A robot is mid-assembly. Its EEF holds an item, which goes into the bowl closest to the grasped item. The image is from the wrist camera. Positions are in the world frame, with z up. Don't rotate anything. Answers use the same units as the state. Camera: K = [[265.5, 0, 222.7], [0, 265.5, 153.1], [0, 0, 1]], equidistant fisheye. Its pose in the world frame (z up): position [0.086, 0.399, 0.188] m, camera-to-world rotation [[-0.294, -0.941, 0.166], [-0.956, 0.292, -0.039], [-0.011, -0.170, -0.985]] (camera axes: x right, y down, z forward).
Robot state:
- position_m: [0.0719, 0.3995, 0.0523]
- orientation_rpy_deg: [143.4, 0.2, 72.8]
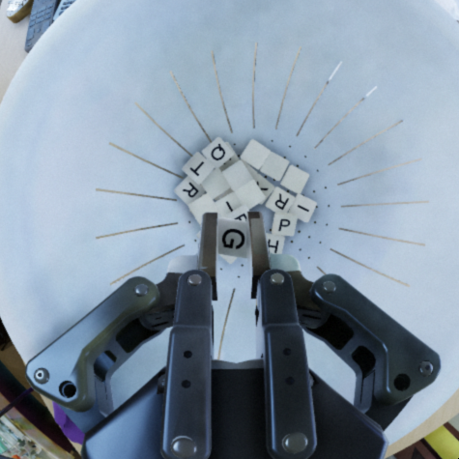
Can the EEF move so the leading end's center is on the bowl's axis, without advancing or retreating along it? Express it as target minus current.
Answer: [0.0036, -0.0268, 0.0000]

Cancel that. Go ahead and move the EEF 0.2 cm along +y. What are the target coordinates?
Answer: [0.0719, 0.4015, 0.0523]
